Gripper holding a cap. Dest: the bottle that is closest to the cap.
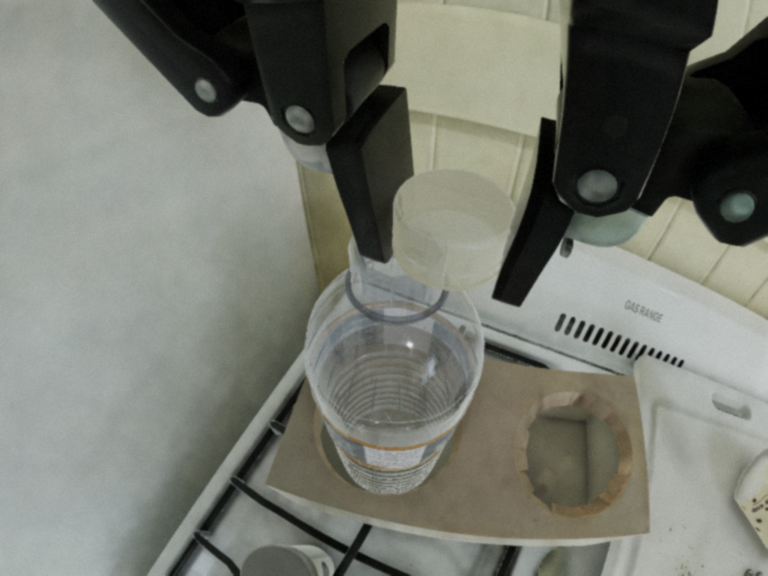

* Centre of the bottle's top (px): [398, 249]
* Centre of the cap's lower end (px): [450, 244]
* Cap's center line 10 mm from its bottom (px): [454, 212]
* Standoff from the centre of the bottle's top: 4 mm
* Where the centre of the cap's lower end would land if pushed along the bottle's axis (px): [448, 255]
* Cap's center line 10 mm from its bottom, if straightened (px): [455, 209]
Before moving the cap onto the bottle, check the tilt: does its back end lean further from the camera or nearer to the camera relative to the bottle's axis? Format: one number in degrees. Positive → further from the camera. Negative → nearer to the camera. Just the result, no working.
-7
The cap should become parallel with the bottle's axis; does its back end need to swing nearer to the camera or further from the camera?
Further
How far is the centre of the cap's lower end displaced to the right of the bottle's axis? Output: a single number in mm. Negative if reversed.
12
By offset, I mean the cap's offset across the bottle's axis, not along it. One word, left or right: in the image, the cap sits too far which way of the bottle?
right
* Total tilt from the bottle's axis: 7°
